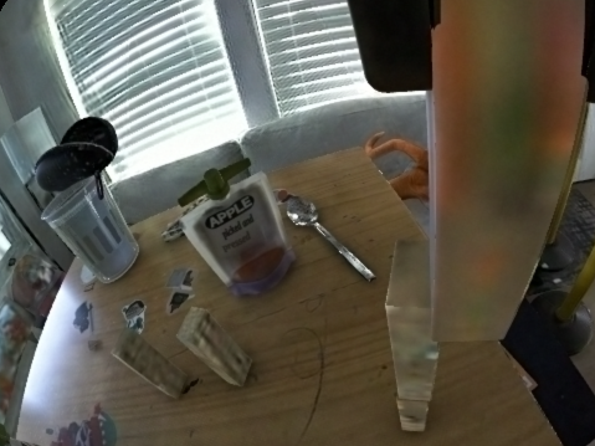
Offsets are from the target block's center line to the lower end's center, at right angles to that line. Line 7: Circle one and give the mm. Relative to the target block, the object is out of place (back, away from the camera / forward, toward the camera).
Forward, toward the camera, 13 mm
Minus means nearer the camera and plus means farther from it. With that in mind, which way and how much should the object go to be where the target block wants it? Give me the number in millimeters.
+13 mm
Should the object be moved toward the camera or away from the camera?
away from the camera
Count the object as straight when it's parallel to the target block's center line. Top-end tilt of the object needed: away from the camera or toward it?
The top end needs tilting 2° away from the camera.
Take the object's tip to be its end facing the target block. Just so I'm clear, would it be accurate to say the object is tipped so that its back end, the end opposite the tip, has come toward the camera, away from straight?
Yes
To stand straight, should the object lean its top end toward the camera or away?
away
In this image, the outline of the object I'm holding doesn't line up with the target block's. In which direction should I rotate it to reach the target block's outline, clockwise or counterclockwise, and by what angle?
Clockwise, 3°.
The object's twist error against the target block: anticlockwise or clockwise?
The twist error is anticlockwise.
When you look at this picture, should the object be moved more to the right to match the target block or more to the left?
left
